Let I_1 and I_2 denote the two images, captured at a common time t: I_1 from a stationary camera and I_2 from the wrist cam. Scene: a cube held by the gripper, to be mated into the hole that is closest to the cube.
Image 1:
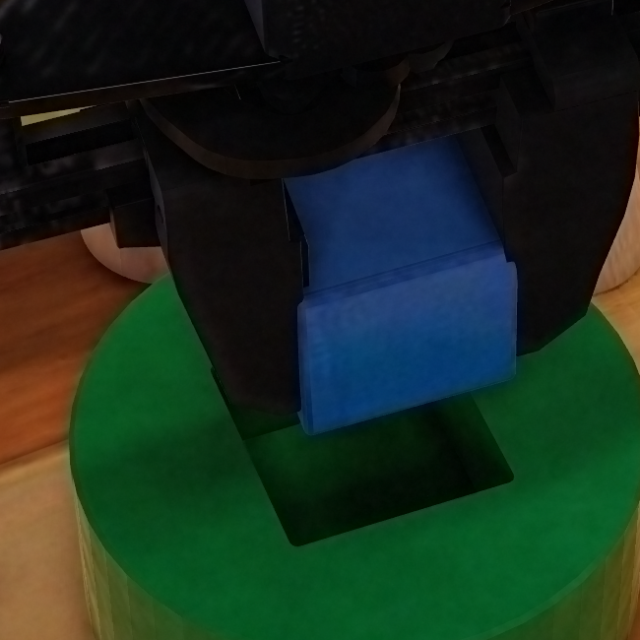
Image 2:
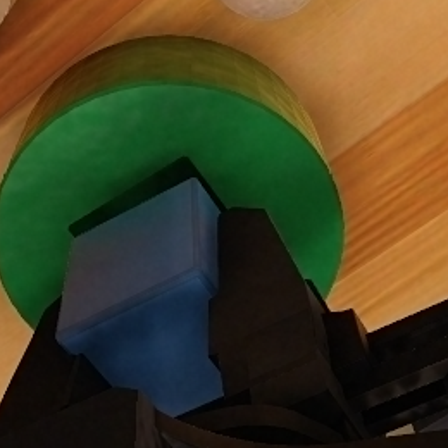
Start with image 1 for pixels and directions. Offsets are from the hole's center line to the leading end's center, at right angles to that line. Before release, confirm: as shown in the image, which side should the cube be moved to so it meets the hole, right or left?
Left

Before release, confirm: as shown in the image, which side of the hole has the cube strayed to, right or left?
Right

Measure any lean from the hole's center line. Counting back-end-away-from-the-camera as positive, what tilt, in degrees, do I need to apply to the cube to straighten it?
5 degrees

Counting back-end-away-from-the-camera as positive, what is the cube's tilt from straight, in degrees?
-5 degrees

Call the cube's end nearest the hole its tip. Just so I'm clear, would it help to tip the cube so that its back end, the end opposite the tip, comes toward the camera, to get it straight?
No

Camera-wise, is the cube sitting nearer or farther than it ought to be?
farther

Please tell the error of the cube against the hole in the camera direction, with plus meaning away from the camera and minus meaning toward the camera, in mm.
+5.5 mm

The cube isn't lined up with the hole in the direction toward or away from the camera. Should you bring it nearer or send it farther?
Nearer

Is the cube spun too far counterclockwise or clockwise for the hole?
Clockwise

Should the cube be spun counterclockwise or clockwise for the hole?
Counterclockwise
